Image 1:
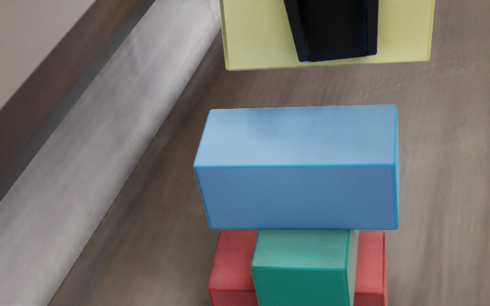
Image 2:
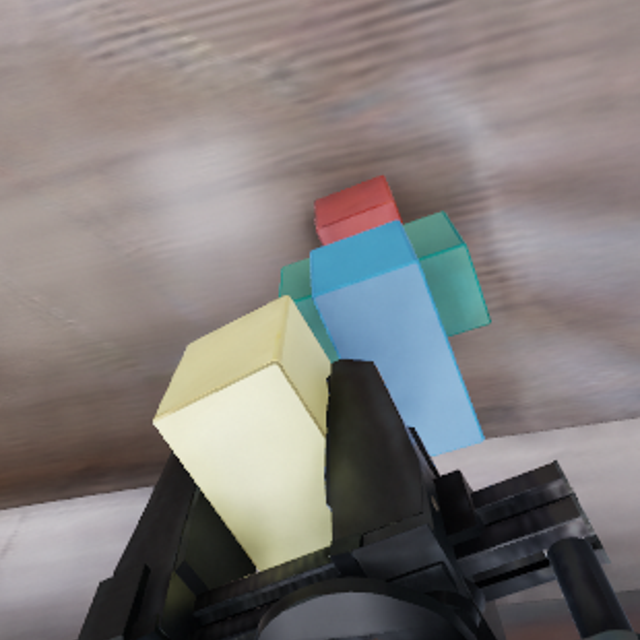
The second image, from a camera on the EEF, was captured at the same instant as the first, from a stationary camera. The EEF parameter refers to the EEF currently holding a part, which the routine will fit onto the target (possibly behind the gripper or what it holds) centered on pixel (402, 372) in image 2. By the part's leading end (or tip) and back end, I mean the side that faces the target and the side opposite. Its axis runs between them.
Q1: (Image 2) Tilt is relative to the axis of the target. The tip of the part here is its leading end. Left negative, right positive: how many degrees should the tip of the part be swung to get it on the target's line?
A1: -2°
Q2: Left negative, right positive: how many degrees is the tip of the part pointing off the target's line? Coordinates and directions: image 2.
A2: 2°
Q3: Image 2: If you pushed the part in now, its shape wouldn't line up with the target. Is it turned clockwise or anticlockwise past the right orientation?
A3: It's turned anticlockwise past it.
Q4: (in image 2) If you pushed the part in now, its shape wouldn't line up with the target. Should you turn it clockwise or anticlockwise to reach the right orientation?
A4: Turn it clockwise.
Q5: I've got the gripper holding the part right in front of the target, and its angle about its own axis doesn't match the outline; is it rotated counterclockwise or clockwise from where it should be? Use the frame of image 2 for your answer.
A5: It's rotated 8° counterclockwise from where it should be.
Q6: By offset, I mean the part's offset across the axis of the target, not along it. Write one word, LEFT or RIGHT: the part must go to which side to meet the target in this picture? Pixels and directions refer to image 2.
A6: RIGHT
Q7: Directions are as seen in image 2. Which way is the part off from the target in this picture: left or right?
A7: left
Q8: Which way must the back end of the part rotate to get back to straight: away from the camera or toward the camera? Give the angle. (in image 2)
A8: Away from the camera, 5°
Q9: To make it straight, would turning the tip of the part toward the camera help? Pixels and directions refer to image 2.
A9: Yes
